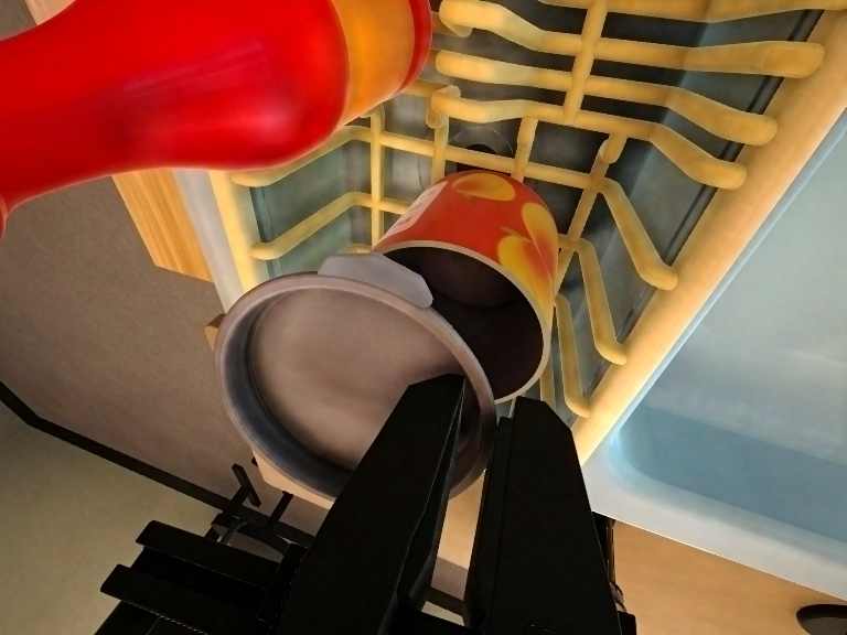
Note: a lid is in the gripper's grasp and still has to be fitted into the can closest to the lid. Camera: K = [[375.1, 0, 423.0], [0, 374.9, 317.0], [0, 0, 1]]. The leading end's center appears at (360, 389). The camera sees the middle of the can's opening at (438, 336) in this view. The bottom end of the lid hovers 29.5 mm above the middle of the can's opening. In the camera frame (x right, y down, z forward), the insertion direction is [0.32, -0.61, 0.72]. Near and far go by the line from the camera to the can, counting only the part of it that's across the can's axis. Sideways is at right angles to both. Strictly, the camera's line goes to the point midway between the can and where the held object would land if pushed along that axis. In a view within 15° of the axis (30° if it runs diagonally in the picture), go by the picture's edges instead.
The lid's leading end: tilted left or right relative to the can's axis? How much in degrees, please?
left, 1°
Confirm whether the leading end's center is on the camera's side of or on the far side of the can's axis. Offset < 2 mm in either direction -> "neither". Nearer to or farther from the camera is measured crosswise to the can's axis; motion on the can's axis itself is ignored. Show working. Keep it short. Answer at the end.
Leading end at (360, 389), can at (438, 336)
Gap along the axis ≈ 29.5 mm
Pushed straight in, it lands at (404, 314)
Its miss has a component of 3.1 px towards the camera
Scale that way ≈ 2.37 px/mm
Offset = 3.1 / 2.37 = 1.3 mm
Final answer: neither
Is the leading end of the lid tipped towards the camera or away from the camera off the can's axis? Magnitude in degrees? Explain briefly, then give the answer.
If it were straight, the lid would be seen about 58° from end-on
It's seen about 44° from end-on
Its tail end leans 58 - 44 = 14° towards the camera, so its leading end points away from the camera
Final answer: away, 14°
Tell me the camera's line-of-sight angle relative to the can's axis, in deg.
45°
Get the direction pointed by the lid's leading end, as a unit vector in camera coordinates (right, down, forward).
[0.22, -0.45, 0.87]
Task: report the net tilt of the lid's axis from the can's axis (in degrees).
14°
